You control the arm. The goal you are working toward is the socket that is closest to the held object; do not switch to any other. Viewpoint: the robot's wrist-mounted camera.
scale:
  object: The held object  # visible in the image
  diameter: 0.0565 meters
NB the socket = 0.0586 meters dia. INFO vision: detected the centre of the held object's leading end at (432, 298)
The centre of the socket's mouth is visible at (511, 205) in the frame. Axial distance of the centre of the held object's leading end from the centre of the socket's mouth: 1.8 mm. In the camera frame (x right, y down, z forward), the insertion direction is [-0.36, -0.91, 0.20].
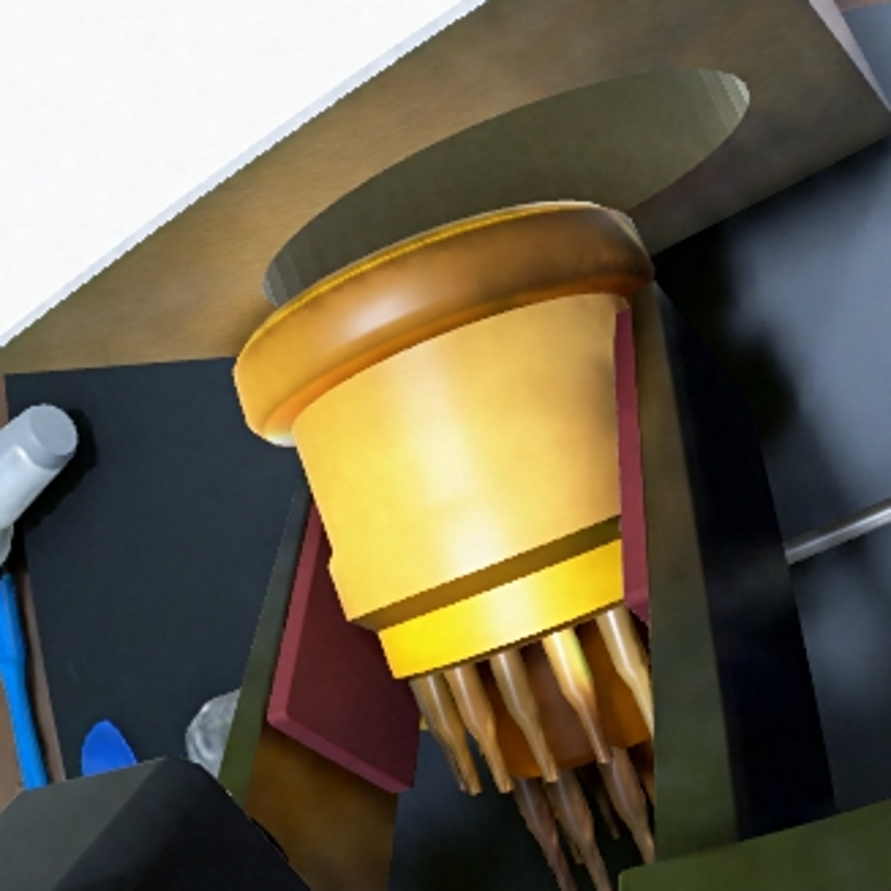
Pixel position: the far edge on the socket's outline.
(522, 261)
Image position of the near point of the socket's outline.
(494, 116)
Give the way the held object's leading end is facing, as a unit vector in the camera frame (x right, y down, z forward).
[-0.35, -0.90, 0.26]
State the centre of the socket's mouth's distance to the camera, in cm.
11.8 cm
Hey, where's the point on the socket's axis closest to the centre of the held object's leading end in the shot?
(518, 220)
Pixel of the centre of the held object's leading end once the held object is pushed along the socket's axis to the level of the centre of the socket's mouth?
(427, 286)
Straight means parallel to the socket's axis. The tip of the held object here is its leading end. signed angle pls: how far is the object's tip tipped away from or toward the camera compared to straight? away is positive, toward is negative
+3.9°
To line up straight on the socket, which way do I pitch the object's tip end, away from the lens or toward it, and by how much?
Toward the lens, 3.9°
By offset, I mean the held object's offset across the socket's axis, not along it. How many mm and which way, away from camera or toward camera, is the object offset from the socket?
21.7 mm away from the camera.
